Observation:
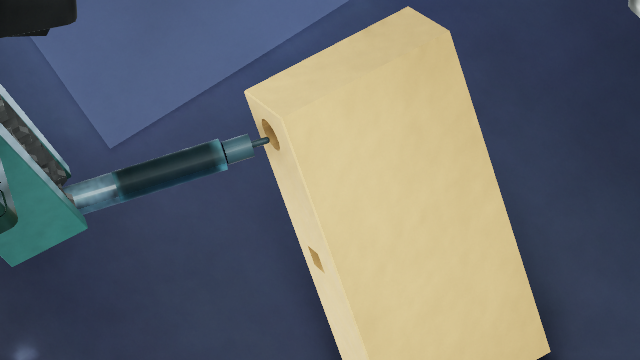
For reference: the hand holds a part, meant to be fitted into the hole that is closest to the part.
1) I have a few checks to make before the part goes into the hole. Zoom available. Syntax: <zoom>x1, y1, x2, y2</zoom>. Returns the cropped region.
<zoom>170, 80, 320, 230</zoom>
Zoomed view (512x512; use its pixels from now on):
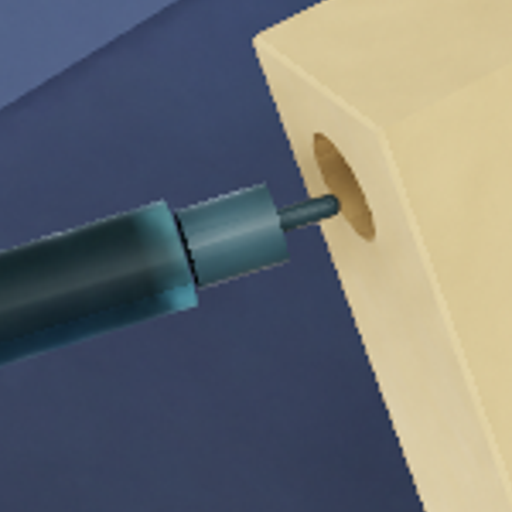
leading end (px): (340, 202)
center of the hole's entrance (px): (343, 187)
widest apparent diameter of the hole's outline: 123 px
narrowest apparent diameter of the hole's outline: 30 px
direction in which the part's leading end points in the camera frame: [0.95, -0.30, 0.10]
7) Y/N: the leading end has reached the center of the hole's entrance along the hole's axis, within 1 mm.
yes
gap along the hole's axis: 0.4 mm
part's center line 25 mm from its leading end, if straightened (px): (78, 339)
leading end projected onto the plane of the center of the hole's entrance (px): (344, 199)
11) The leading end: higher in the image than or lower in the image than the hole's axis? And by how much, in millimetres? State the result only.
lower, 1.0 mm
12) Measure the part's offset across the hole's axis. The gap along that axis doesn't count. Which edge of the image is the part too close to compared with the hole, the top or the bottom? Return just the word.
bottom
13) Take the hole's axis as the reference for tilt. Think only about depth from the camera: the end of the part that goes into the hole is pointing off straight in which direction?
Toward the camera
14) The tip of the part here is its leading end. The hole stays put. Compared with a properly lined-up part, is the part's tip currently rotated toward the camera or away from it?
The tip is rotated 9° toward the camera.
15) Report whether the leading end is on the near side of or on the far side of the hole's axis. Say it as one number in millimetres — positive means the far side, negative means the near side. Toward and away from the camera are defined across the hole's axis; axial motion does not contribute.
1.7
